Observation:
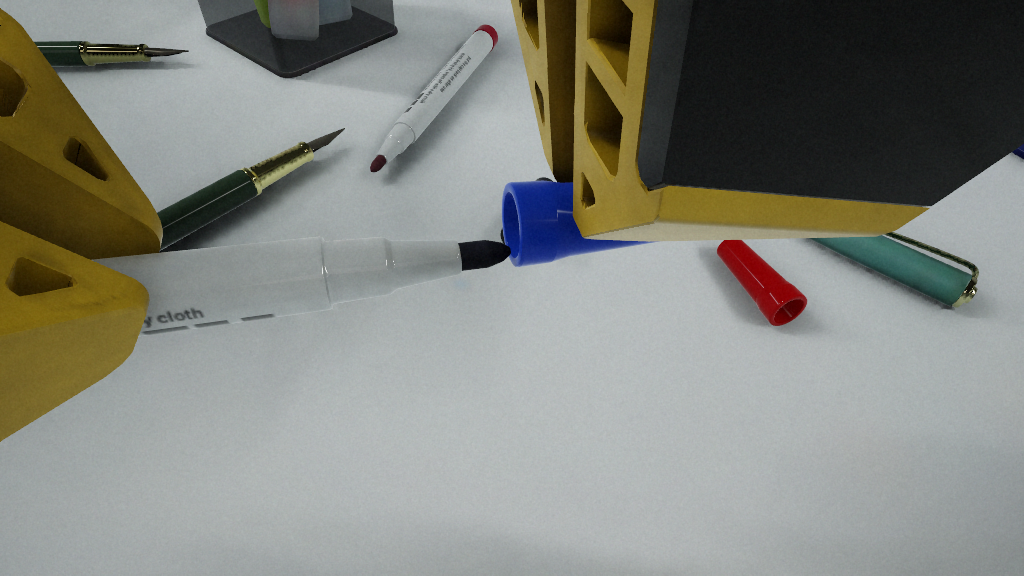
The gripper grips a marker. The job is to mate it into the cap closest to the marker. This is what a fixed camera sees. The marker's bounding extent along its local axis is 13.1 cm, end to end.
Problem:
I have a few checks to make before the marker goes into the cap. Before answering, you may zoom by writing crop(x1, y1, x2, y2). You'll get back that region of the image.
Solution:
crop(340, 150, 540, 350)
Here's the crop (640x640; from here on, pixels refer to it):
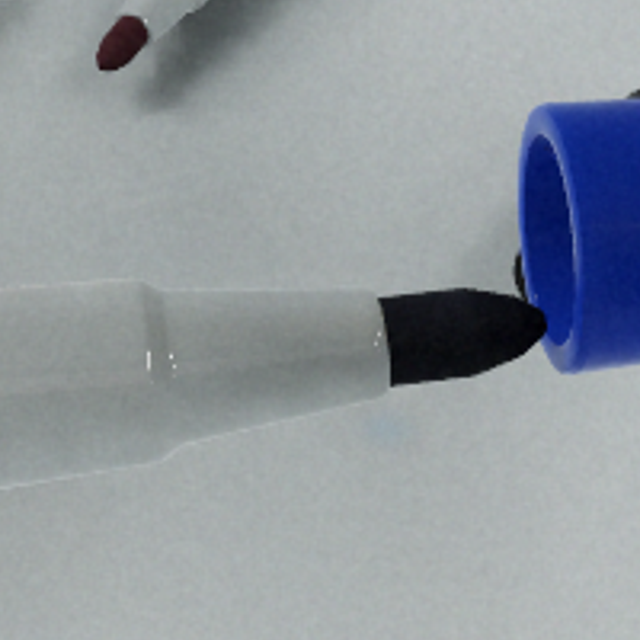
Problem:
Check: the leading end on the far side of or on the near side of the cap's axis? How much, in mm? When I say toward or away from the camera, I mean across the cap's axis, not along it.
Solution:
far side, 0.1 mm
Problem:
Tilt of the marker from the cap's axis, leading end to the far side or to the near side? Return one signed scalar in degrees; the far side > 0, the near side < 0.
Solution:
-1
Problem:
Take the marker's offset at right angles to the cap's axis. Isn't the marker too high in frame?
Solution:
No
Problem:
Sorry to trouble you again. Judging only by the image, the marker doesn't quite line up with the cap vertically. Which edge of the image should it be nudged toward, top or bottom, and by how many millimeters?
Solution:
Top, 4.1 mm
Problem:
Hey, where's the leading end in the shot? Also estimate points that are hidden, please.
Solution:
x=545, y=322
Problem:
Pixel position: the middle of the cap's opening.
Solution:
x=546, y=241
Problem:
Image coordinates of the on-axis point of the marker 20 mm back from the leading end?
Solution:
x=150, y=370
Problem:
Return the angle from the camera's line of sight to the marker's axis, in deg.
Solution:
78°
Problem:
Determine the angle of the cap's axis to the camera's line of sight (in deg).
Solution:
77°
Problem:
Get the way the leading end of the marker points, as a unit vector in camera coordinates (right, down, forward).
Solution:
[0.97, -0.13, 0.20]
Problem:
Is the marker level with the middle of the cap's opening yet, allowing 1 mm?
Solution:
yes
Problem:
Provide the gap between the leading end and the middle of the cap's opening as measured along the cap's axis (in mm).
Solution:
0.5 mm
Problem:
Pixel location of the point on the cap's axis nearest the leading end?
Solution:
x=537, y=241
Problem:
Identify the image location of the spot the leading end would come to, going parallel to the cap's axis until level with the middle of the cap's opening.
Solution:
x=554, y=321
